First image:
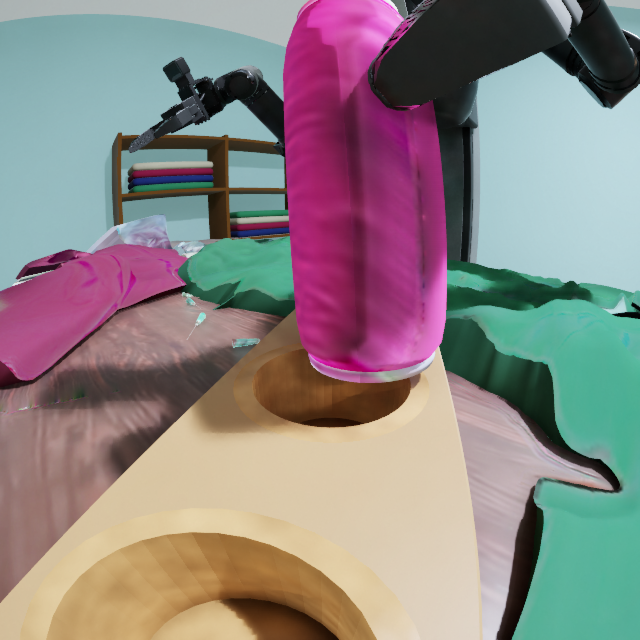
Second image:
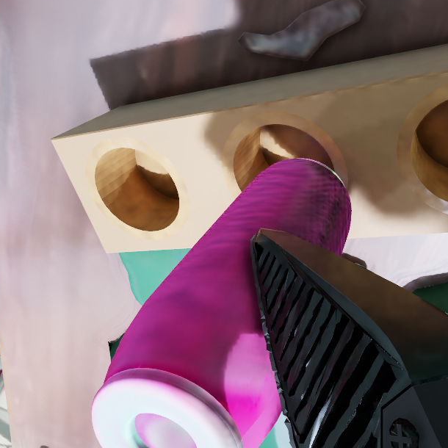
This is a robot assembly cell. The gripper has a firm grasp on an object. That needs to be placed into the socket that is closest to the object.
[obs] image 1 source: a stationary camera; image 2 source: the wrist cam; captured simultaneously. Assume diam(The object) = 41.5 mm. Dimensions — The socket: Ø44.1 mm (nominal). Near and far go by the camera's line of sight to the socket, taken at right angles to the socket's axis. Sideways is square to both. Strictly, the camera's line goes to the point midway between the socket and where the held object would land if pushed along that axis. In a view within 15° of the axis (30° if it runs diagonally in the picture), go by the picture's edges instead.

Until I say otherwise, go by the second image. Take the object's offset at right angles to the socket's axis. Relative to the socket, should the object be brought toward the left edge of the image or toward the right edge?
It should be brought toward the left edge.
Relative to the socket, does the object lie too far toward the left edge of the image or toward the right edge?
It lies too far toward the right edge.
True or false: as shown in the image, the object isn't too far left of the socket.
True
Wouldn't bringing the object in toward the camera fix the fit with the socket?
Yes
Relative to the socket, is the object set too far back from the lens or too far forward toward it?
Too far back from the lens, 2 mm.
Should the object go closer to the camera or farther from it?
Closer
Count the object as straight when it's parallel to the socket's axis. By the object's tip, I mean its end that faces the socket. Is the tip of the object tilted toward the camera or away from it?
away
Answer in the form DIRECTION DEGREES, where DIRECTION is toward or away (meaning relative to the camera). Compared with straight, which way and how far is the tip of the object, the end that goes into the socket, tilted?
away 5
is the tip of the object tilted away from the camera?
yes
